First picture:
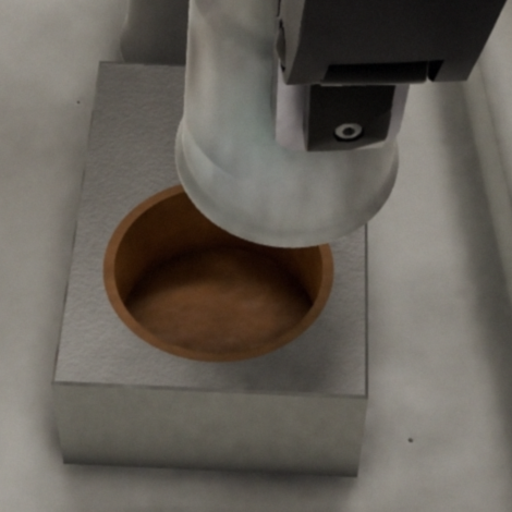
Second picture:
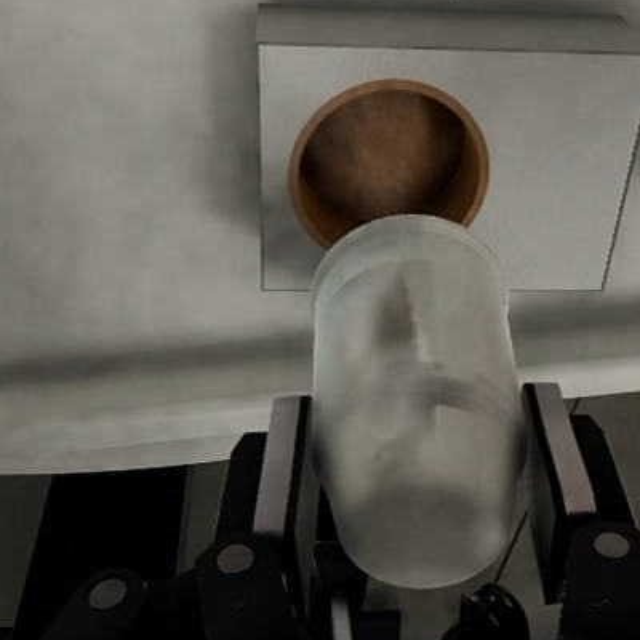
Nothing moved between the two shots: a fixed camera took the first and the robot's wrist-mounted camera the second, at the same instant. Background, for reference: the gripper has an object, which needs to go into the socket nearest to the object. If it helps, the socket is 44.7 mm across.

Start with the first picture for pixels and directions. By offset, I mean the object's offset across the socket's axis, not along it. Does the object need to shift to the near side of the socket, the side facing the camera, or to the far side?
near

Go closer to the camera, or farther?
Closer.

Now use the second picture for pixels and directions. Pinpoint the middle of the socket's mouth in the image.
[389, 179]

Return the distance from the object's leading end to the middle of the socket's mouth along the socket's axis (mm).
33.9

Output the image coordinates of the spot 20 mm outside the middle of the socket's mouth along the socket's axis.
[398, 217]

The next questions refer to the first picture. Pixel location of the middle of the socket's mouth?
[218, 266]

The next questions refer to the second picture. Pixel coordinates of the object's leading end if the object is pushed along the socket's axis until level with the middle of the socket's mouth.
[392, 228]

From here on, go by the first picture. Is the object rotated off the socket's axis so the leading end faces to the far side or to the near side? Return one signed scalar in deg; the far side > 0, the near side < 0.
5

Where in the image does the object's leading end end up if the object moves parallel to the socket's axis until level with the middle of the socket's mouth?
[281, 263]

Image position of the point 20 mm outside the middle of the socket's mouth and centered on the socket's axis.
[218, 206]

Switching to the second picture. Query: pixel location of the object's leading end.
[408, 299]

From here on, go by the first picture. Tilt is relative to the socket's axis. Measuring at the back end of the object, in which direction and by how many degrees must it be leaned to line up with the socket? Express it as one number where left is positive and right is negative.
+2°

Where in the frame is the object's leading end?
[286, 157]

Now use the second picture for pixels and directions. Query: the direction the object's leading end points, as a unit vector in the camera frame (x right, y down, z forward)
[-0.01, -0.62, 0.78]

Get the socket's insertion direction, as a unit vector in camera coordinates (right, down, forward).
[-0.09, -0.60, 0.80]

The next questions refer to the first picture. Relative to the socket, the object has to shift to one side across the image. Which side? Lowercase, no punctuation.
left

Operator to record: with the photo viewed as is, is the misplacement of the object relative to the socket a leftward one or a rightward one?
Rightward

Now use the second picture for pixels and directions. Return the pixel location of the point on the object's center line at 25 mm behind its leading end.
[413, 368]
